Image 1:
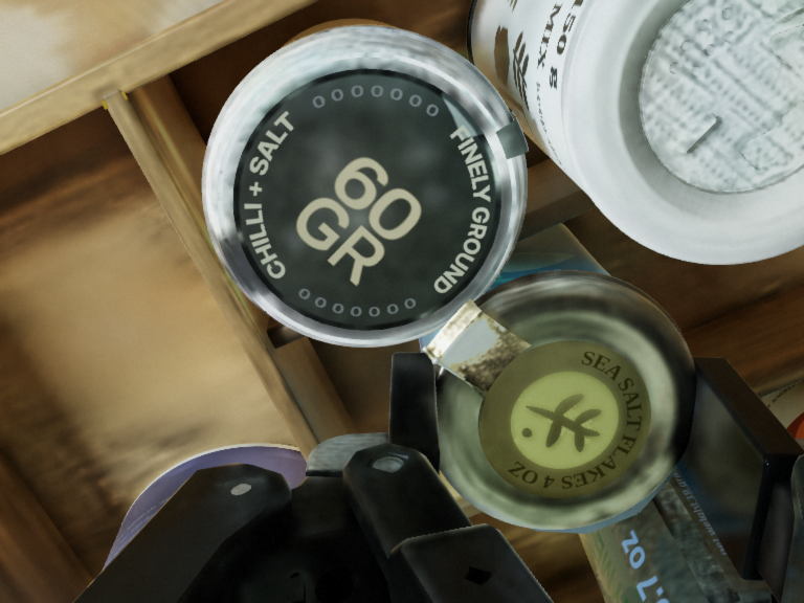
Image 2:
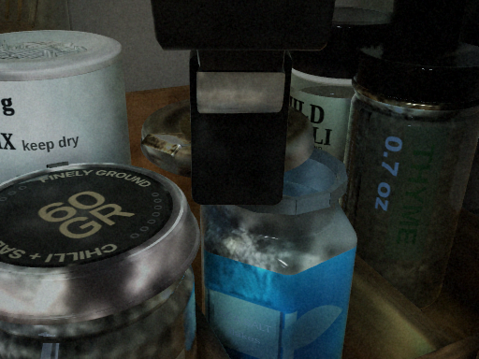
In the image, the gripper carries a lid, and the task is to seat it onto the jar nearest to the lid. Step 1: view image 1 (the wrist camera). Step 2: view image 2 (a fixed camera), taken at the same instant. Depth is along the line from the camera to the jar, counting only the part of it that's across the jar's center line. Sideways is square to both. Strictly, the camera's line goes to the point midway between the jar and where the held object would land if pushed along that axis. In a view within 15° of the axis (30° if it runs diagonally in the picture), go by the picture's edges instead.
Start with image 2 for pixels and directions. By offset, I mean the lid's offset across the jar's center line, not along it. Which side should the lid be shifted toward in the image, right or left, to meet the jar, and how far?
Right, 15.2 mm
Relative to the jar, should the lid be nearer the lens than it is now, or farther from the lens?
Farther
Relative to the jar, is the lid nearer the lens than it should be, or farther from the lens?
Nearer
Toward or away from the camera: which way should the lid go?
Away from the camera
